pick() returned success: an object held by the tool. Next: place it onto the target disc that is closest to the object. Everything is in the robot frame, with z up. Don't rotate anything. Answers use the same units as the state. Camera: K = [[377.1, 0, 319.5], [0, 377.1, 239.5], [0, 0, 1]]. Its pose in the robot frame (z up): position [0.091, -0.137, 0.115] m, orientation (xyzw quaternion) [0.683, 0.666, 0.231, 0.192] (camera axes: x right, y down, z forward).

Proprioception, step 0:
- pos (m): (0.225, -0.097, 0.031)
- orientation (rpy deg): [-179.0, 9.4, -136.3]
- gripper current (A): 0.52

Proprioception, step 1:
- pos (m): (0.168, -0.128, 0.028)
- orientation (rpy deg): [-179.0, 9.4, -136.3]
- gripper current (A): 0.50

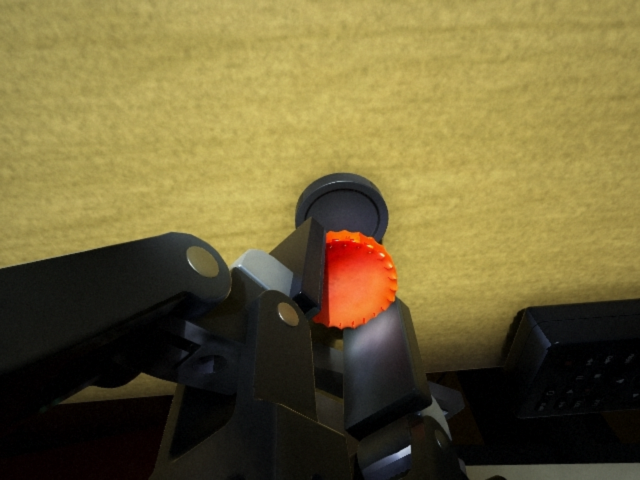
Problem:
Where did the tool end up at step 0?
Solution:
(0.225, -0.097, 0.031)
